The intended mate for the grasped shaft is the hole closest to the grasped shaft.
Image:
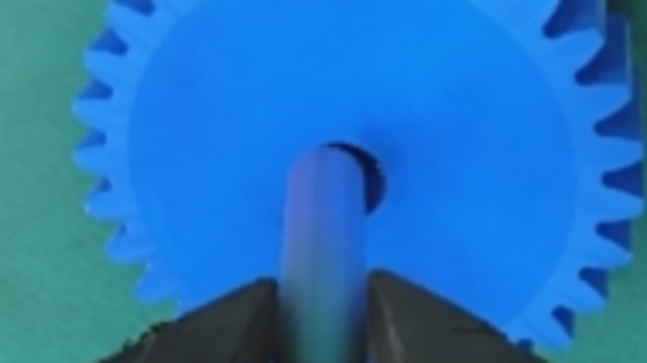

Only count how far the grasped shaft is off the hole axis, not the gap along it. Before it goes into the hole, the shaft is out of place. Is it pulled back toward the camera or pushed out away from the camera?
Pulled back
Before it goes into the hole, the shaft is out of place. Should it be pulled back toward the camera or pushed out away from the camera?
Pushed out
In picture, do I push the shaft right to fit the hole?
Yes
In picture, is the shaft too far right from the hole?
No
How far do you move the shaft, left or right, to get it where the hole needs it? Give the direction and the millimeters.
3 mm right
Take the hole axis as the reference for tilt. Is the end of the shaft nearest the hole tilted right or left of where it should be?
left
